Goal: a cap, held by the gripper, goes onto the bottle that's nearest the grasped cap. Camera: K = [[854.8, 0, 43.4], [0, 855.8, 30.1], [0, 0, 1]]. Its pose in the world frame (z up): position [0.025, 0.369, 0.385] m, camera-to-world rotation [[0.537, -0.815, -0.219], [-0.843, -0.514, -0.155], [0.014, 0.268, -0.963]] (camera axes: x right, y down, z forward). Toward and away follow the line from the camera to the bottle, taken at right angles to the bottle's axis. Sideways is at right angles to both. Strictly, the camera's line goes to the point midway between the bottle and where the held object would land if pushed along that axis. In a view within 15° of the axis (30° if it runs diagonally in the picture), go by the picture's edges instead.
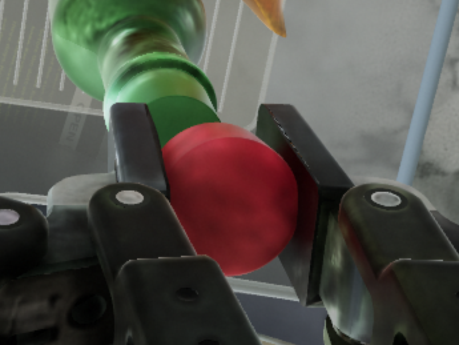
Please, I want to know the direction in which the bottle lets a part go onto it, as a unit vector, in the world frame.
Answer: [0.00, 0.00, -1.00]
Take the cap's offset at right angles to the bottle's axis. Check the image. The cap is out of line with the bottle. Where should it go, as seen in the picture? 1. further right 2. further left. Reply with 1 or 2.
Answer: 2
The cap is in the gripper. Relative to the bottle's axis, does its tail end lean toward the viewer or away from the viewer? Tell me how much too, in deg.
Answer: Toward, 9°
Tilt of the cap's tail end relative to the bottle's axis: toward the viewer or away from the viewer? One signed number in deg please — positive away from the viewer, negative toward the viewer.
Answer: -9
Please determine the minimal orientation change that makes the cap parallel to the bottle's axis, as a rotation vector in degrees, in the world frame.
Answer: [5, -9, 0]
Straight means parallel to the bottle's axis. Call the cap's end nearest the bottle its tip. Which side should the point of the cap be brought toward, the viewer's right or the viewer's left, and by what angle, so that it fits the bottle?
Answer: The viewer's right, 5°
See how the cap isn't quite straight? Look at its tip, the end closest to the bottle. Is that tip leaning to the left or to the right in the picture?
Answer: Left
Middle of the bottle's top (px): (174, 143)
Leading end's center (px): (213, 186)
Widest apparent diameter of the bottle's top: 103 px
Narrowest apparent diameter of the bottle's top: 94 px
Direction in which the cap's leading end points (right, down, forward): [-0.03, -0.10, 0.99]
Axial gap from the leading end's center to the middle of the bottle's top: 22.2 mm
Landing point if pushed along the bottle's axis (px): (191, 139)
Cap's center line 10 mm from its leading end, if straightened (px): (225, 212)
